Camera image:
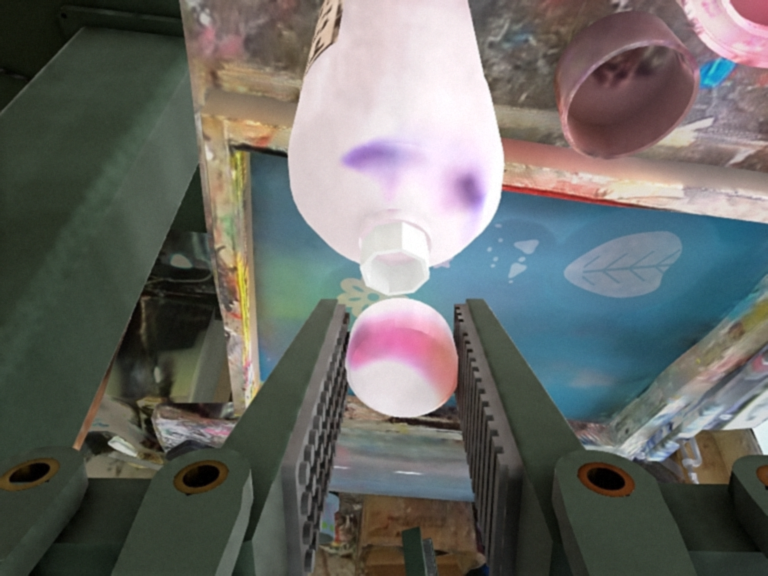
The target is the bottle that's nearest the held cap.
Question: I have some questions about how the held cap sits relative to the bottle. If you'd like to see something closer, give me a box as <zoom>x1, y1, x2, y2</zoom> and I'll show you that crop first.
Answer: <zoom>280, 180, 580, 480</zoom>
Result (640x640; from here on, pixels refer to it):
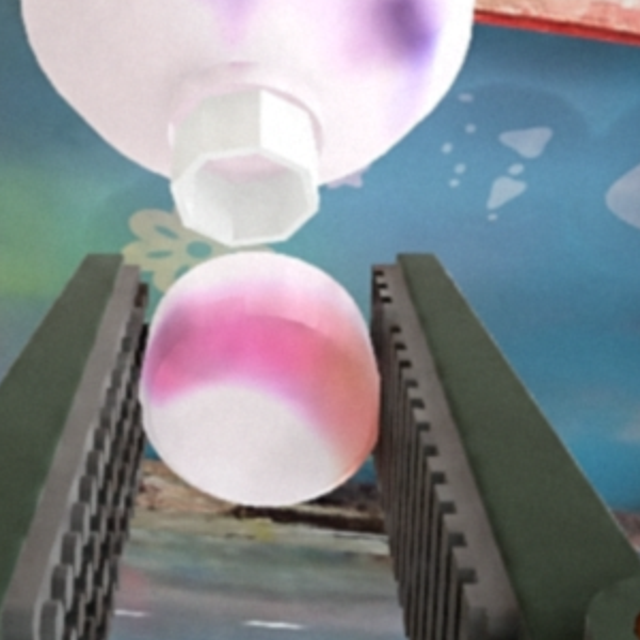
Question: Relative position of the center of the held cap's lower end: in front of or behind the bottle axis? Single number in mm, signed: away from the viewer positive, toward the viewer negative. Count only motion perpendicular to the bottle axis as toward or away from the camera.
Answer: -9
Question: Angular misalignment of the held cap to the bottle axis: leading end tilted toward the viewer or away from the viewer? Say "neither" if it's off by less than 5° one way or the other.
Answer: away
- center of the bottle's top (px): (244, 198)
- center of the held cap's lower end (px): (259, 352)
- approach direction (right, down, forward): [0.03, -0.75, 0.66]
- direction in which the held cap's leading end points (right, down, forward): [0.03, -0.33, 0.94]
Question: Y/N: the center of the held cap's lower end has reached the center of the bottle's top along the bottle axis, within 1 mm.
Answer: no
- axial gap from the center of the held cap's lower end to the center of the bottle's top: 34 mm
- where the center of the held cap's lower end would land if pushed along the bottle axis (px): (261, 156)
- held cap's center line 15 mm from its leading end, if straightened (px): (258, 459)
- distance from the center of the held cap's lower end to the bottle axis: 9 mm
